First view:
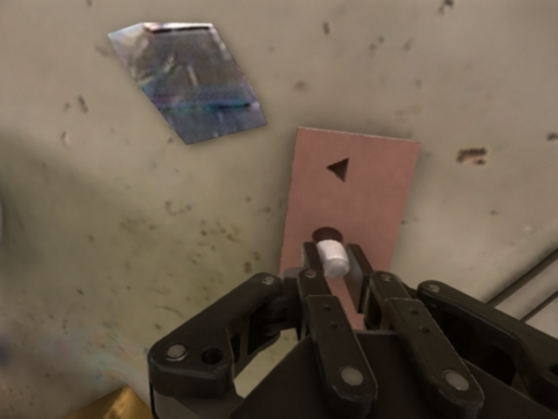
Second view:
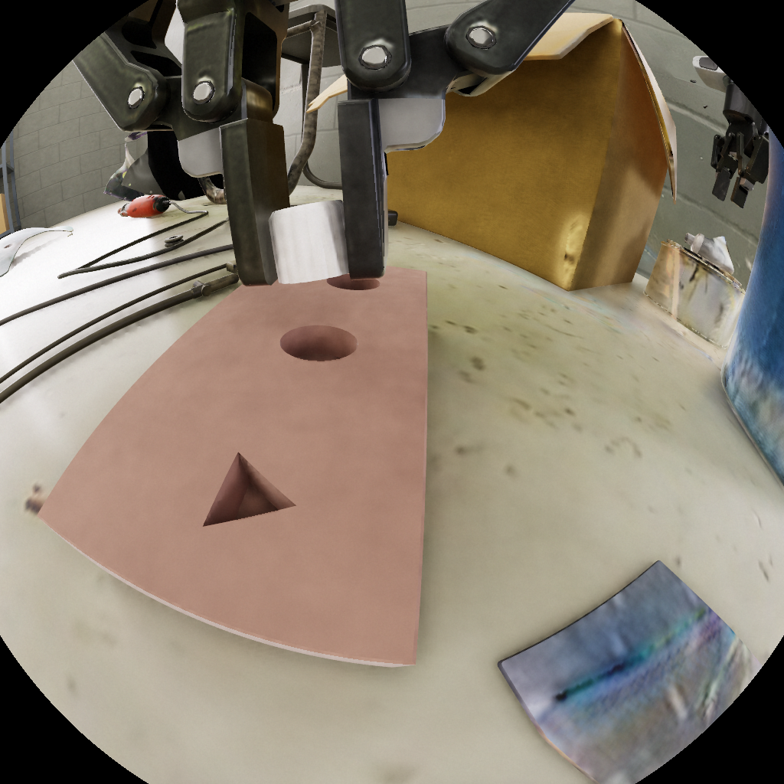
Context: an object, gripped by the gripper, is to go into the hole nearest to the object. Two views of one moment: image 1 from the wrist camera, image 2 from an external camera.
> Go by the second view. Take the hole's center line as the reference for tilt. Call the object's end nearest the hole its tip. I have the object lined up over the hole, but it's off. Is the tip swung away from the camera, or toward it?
Toward the camera.

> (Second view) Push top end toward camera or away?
toward

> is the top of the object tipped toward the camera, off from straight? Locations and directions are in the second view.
no

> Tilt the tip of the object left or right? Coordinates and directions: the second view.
Left

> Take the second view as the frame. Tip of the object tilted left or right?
Right
